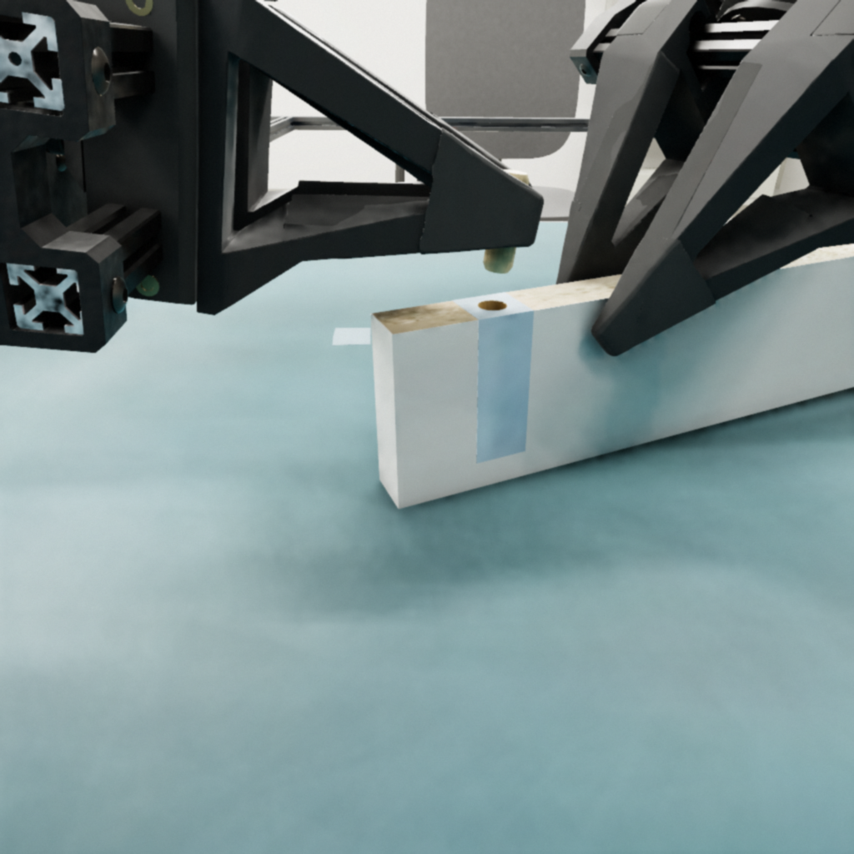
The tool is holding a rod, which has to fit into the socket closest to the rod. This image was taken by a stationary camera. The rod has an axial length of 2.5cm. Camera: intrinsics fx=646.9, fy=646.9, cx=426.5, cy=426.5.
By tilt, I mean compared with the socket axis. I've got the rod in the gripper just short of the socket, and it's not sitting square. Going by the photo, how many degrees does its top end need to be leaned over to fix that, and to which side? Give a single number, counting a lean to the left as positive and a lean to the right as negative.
7°
